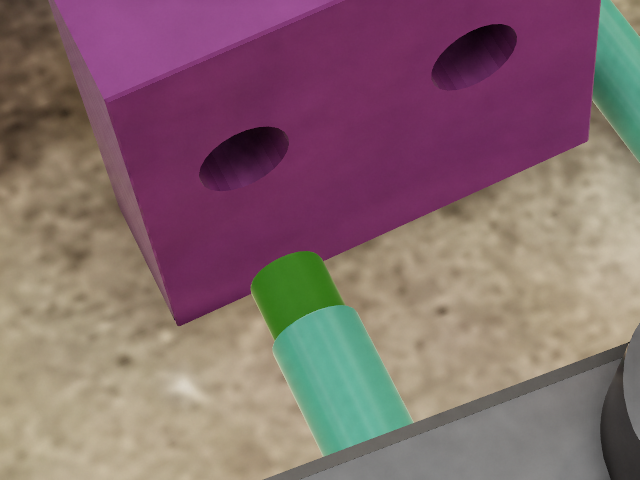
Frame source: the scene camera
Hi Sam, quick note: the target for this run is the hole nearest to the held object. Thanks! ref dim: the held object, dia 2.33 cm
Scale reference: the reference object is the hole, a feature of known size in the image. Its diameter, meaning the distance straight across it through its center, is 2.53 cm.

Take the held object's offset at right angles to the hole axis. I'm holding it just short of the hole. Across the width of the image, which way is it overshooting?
To the left.

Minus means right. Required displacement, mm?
-4.5 mm

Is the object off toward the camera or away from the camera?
away from the camera

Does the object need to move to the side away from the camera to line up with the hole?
No

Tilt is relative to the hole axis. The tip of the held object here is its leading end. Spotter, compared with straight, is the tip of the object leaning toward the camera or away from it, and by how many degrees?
Toward the camera, 2°
